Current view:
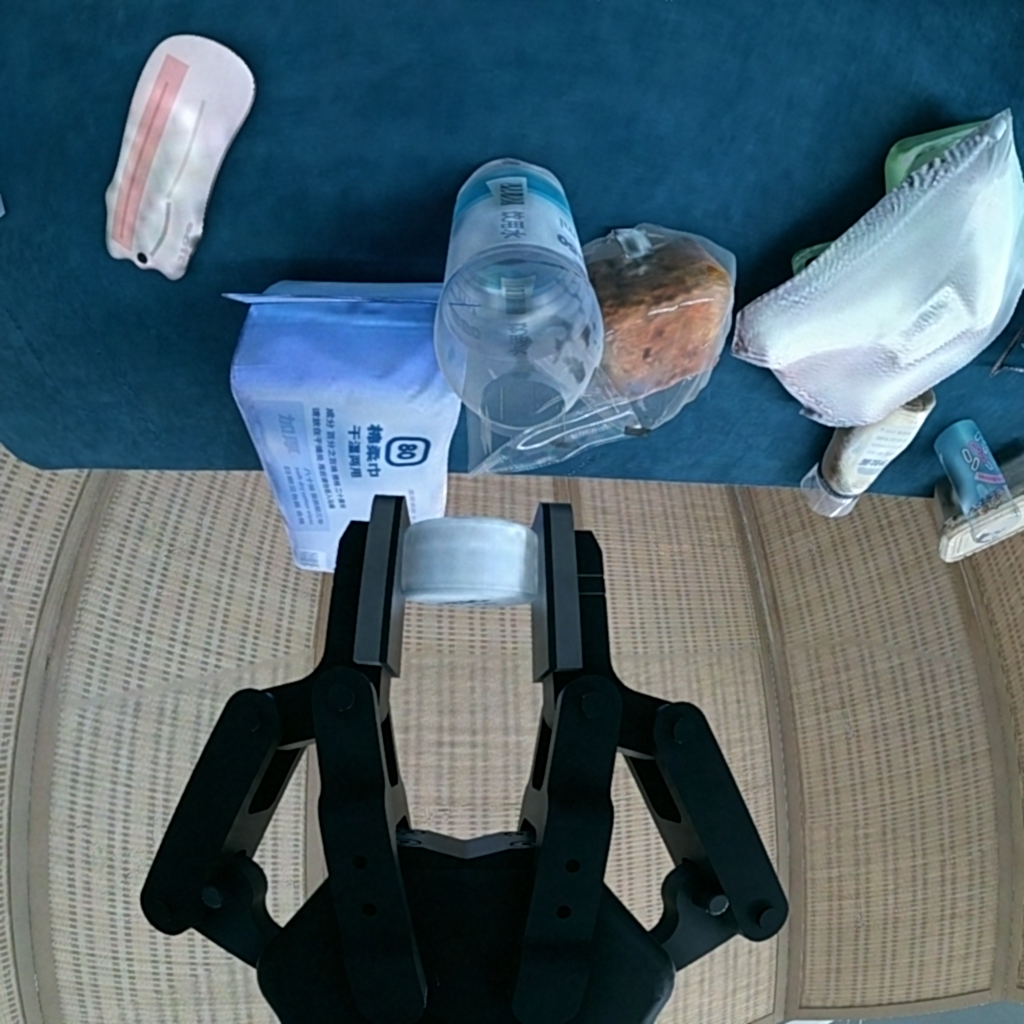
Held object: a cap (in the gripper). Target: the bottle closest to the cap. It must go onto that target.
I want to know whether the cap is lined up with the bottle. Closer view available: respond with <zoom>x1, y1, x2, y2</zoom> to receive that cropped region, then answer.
<zoom>250, 300, 580, 630</zoom>
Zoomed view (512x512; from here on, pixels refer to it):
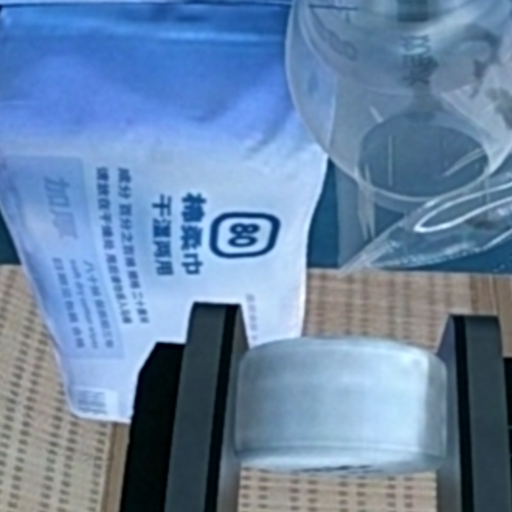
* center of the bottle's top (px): (425, 222)
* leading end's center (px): (342, 359)
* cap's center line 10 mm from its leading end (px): (340, 426)
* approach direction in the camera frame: [-0.03, -0.86, 0.51]
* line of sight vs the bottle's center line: 51.9°
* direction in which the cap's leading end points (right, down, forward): [0.01, -0.96, 0.27]
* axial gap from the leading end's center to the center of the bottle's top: 33.5 mm
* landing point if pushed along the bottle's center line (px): (346, 187)
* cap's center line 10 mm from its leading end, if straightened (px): (341, 421)
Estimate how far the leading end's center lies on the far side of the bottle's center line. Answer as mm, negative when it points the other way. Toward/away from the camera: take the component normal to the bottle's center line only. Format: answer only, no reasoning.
-10.2
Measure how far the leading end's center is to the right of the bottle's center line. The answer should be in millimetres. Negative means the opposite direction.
-14.0
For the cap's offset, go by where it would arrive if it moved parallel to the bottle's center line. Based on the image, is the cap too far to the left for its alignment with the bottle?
Yes
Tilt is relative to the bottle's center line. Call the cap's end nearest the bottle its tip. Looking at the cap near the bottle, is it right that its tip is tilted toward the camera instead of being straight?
Yes
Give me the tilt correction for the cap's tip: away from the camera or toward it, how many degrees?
Away from the camera, 14.7°
